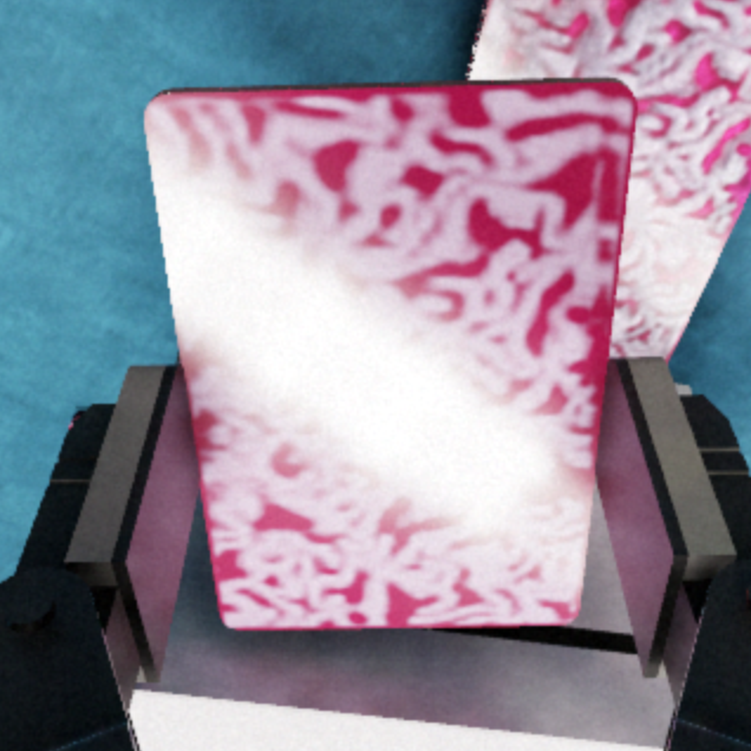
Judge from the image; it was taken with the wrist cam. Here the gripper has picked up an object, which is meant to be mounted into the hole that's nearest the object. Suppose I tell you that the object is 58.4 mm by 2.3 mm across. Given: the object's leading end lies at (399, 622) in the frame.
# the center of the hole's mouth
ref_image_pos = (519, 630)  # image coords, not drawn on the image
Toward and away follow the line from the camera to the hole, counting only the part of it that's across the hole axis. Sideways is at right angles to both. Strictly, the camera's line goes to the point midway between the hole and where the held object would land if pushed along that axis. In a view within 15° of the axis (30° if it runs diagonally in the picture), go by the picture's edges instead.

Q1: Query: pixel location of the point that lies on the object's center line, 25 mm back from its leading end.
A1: (397, 505)

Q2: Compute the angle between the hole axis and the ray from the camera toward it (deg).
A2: 38

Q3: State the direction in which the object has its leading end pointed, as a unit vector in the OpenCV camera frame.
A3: [0.03, 0.84, 0.54]

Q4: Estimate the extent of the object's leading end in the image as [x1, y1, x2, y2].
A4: [226, 614, 573, 630]

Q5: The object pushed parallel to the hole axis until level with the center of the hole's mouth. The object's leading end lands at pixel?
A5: (390, 651)

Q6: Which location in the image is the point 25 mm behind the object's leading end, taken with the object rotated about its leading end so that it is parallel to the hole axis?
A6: (429, 525)

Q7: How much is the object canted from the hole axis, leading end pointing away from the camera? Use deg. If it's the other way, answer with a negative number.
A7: -5

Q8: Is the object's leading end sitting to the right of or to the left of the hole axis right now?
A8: Left

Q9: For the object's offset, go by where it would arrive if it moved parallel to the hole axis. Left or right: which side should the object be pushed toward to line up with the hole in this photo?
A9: right

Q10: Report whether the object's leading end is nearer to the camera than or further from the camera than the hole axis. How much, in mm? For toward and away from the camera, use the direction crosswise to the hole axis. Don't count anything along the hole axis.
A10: 15 mm nearer

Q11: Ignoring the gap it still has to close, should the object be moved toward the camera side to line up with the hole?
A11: No

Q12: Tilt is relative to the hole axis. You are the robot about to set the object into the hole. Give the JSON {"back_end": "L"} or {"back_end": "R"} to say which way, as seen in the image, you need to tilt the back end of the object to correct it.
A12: {"back_end": "R"}

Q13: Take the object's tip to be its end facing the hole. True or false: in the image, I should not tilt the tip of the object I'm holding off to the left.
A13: False
